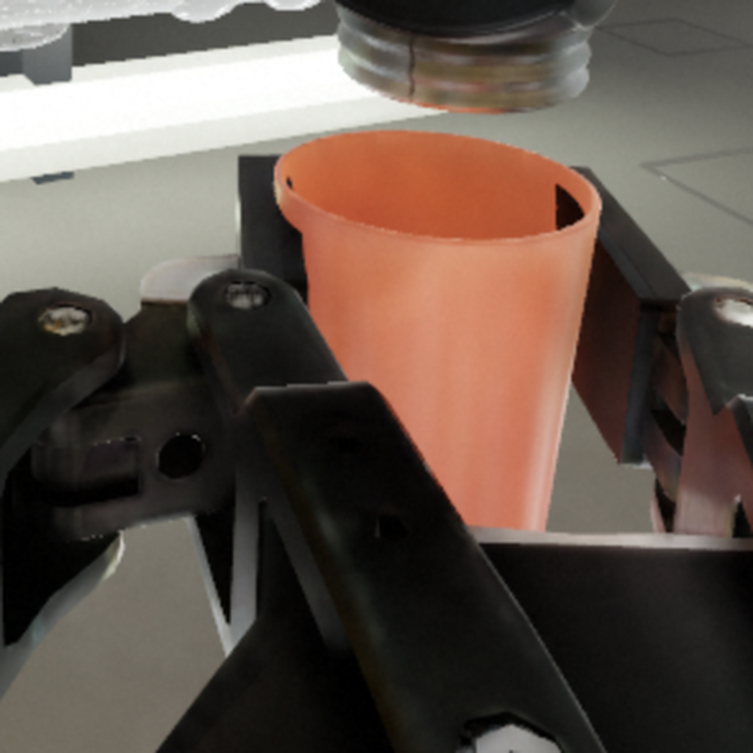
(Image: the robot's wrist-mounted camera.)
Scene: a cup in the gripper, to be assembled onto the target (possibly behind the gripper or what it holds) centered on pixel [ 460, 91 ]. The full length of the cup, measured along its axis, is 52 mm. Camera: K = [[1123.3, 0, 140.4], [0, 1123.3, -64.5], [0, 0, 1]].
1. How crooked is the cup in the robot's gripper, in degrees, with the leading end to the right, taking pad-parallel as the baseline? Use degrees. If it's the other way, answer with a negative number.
-1
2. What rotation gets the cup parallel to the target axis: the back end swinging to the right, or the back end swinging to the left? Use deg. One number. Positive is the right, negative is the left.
-1
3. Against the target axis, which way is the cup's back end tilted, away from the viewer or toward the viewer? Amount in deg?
toward, 4°
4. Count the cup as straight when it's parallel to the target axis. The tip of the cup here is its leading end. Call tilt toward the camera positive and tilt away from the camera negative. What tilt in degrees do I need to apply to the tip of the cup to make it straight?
+4°
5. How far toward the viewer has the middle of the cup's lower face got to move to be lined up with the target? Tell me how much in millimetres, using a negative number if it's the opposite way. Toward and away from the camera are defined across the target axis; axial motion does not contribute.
-2.5
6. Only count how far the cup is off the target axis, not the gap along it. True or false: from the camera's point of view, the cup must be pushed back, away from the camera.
True
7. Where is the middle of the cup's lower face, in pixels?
[432, 175]
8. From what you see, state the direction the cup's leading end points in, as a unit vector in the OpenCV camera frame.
[0.00, -0.99, -0.13]
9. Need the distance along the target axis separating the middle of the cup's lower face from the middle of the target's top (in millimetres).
10.7 mm
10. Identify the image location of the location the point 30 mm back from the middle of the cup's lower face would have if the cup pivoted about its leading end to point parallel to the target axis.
[421, 385]
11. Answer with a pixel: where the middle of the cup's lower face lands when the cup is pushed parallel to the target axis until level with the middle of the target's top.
[436, 95]
